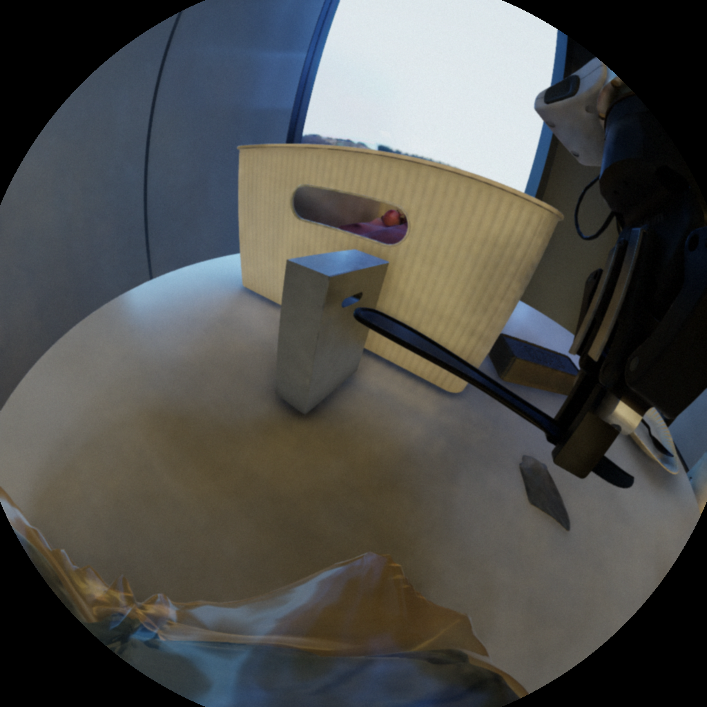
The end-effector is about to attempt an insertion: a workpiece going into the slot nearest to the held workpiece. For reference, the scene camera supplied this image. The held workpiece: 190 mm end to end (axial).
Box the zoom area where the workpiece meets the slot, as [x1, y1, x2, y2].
[270, 220, 460, 410]
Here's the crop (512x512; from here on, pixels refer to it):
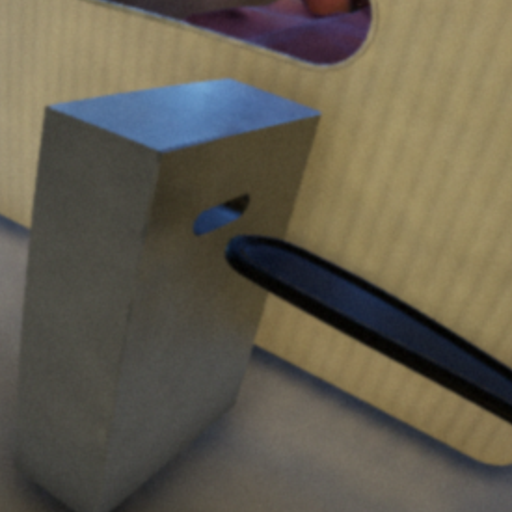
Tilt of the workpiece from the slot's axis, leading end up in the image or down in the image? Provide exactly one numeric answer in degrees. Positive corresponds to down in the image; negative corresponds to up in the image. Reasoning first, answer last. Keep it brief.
Leading end at [233, 241]
50 mm back along its center line: [462, 373]
If it were straight, that would be at [471, 359]
The difference has a component of 16.0 px down in the image
At about 5.74 px/mm, that's 16.0 / 5.74 = 2.8 mm
Its back end leans asin(2.8 / 50) = 3° that way, so its leading end points up in the image
Final answer: -3
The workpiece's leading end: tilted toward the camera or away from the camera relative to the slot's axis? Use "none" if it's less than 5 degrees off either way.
none
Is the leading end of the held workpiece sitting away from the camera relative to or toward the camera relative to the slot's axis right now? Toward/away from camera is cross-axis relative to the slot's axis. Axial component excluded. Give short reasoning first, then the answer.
Leading end at [233, 241], slot at [222, 214]
Gap along the axis ≈ 7.1 mm
Pushed straight in, it lands at [203, 227]
Its miss has a component of 12.1 px toward the camera
Scale that way ≈ 2.11 px/mm
Offset = 12.1 / 2.11 = 5.7 mm
Final answer: toward
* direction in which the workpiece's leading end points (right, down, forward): [-0.79, -0.50, 0.36]
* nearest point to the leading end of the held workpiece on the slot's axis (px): [251, 228]
